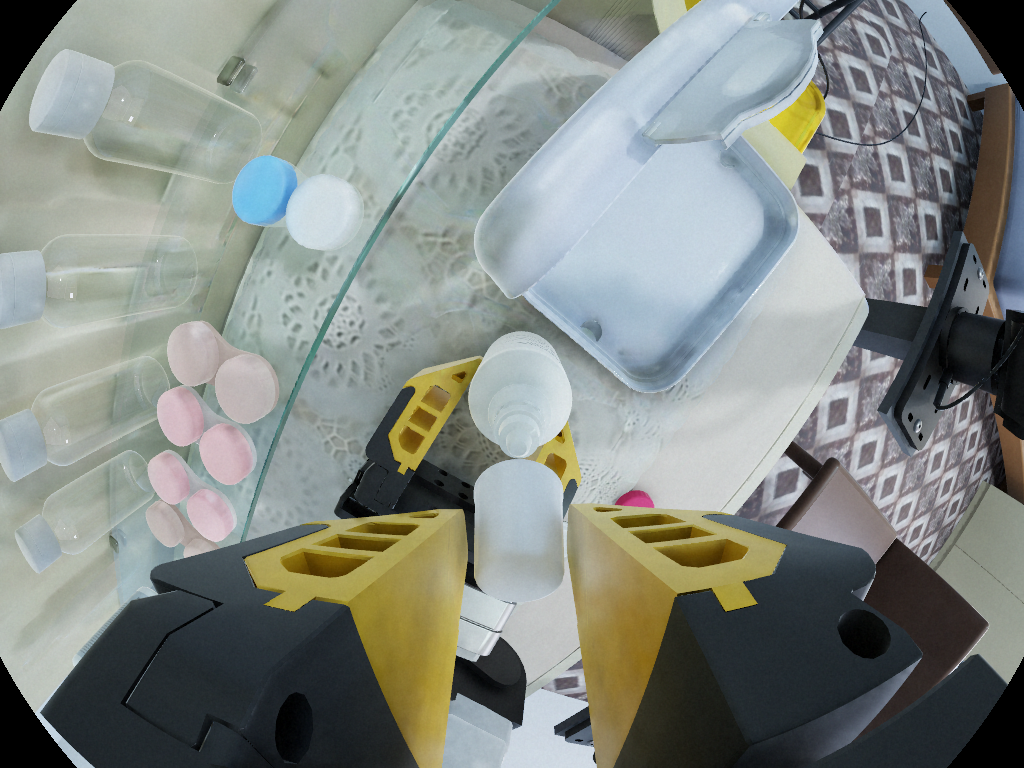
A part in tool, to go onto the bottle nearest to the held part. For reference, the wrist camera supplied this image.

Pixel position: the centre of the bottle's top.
[518, 448]
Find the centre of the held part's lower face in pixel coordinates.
[518, 493]
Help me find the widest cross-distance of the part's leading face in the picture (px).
89 px
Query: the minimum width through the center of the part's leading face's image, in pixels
66 px
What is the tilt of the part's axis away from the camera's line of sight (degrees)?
41 degrees
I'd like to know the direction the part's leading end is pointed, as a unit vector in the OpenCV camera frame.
[0.01, -0.43, 0.90]
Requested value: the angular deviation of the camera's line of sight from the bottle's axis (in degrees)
24 degrees
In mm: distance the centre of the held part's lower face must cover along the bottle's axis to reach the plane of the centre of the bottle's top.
14.3 mm
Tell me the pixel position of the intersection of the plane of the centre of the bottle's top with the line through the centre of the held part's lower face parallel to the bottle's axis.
[518, 470]
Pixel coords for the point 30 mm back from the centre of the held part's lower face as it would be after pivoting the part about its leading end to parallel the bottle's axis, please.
[518, 563]
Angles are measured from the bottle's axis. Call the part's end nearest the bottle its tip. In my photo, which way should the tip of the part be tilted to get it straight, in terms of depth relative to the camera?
Away from the camera
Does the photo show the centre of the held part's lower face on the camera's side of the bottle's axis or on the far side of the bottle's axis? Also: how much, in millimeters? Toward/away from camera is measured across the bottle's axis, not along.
far side, 7.5 mm
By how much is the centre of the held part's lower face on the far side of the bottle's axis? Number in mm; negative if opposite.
7.5
